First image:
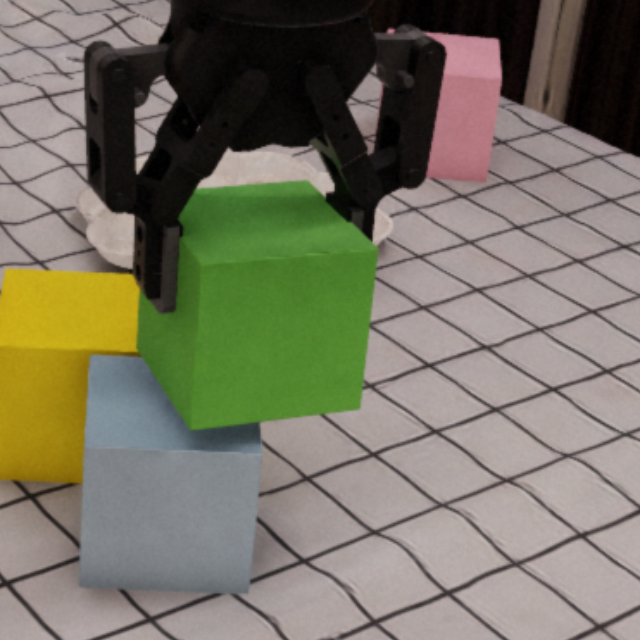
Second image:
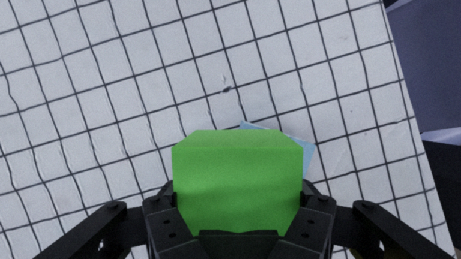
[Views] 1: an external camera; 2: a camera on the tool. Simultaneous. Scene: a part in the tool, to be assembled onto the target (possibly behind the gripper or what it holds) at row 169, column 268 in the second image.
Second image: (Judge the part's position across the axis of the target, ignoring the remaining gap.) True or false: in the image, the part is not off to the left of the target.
False
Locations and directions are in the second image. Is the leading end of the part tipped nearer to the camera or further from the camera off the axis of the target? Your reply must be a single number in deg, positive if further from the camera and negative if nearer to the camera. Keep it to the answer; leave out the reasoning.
-3
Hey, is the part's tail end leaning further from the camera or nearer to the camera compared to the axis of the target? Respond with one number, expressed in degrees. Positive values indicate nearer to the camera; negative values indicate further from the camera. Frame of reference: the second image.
-3
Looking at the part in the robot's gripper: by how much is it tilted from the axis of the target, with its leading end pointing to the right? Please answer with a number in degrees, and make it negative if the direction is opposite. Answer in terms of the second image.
+2
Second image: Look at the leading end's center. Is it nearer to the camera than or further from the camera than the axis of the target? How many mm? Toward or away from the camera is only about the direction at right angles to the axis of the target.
nearer, 13 mm
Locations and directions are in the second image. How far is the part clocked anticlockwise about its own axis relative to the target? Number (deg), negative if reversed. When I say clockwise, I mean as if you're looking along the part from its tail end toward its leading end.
+18
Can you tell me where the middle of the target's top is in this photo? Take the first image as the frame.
(172, 401)
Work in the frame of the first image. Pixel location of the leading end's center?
(244, 379)
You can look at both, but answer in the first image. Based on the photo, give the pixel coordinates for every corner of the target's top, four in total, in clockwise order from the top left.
(89, 353), (255, 360), (263, 454), (82, 445)
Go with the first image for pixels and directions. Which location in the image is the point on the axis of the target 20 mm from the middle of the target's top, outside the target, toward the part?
(175, 359)
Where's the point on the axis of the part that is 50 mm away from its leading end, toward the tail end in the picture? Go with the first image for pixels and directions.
(254, 267)
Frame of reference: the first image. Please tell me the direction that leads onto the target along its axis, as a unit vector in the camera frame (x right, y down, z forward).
[-0.05, 0.87, 0.48]
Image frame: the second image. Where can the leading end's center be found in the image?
(237, 168)
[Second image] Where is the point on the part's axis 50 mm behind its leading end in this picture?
(237, 192)
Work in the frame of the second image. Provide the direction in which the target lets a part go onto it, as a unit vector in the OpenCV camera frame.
[0.01, -0.08, 1.00]
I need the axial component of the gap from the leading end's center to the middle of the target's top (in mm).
9 mm
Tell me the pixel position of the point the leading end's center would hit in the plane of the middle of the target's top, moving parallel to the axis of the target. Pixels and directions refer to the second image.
(236, 166)
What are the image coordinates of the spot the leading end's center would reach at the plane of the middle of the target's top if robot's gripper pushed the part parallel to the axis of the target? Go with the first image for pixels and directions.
(243, 397)
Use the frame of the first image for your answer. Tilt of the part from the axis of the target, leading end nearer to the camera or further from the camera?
nearer
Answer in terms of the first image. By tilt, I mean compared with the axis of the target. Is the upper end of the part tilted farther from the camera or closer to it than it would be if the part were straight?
farther
